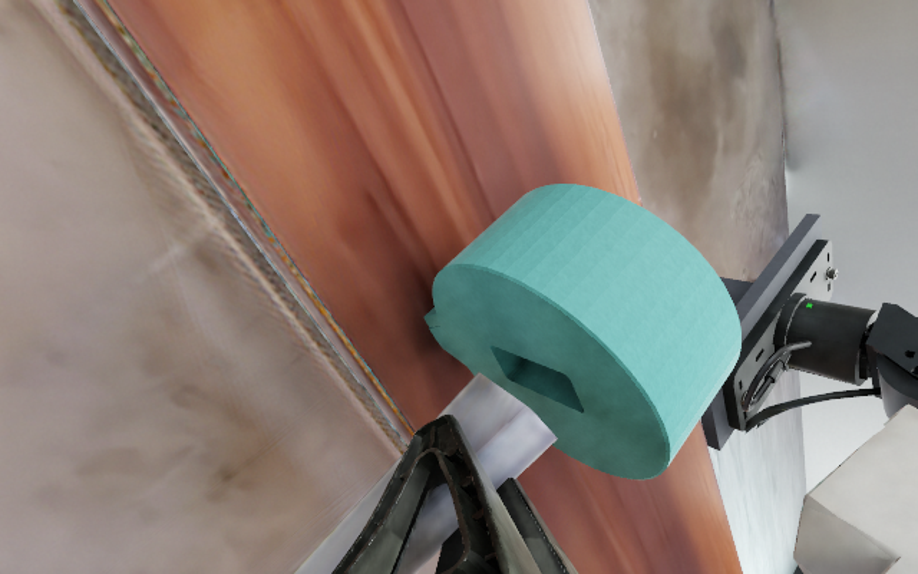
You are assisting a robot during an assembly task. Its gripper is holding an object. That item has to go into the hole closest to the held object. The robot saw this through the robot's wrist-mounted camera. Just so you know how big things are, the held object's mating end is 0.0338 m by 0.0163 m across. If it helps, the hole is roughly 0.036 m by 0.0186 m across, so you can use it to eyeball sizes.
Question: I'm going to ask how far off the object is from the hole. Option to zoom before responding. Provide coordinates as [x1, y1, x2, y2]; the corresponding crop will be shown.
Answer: [410, 270, 660, 520]
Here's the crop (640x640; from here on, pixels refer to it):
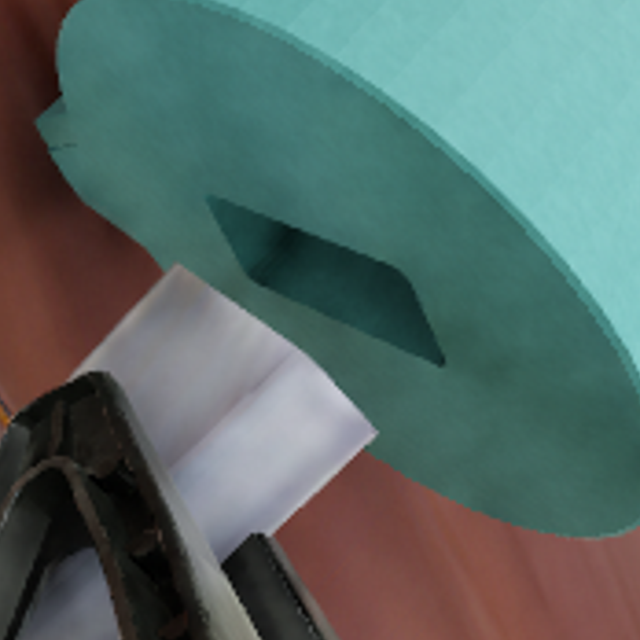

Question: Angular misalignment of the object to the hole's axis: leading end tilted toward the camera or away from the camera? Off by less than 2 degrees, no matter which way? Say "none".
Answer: toward

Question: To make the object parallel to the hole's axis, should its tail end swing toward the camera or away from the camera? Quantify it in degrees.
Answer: toward, 13 degrees

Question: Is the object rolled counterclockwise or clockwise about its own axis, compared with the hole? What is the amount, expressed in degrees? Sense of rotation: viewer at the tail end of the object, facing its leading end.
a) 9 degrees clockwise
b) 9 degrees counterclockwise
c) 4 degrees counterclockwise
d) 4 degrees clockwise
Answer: b

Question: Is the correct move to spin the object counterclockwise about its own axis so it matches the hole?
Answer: no

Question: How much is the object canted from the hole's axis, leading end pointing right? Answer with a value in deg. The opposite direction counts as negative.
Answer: 1

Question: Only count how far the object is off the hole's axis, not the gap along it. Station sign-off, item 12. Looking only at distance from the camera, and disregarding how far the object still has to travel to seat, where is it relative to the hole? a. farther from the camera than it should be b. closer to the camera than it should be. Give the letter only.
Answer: b

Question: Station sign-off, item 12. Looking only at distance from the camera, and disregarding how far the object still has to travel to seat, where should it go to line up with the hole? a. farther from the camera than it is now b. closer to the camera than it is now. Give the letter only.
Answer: a
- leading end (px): (270,342)
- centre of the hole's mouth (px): (318,276)
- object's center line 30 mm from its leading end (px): (104,527)
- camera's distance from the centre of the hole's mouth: 17.9 cm
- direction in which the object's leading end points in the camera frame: [0.69, -0.70, 0.18]
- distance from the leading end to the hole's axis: 2.7 mm
